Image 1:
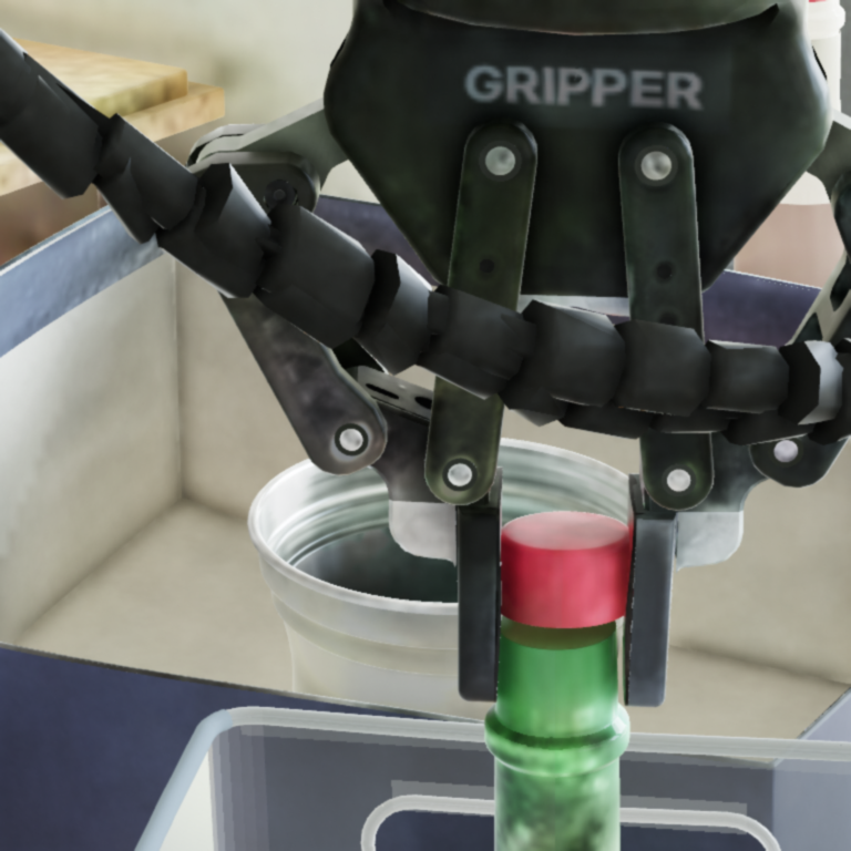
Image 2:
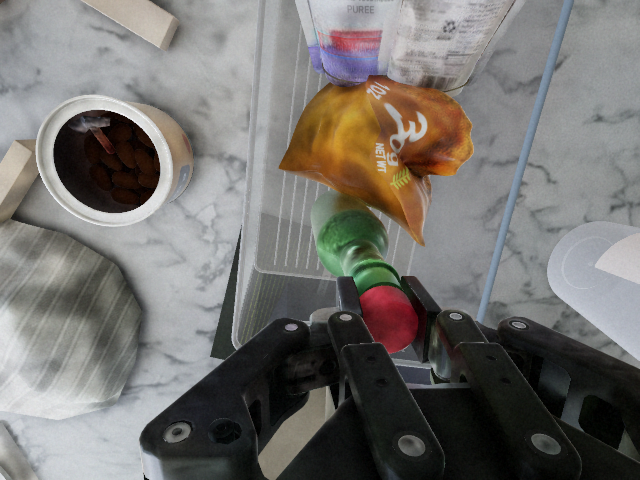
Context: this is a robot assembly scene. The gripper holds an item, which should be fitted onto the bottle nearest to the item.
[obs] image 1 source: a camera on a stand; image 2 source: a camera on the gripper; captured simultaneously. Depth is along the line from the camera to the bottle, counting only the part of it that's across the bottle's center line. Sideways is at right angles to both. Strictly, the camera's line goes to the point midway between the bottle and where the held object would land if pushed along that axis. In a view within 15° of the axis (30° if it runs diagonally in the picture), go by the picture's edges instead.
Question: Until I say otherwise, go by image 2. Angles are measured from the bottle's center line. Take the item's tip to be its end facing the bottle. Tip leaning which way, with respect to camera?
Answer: Toward the camera.
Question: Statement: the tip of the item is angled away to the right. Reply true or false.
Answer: true
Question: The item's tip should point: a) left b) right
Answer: a
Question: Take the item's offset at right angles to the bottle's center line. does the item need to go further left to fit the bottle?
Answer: no
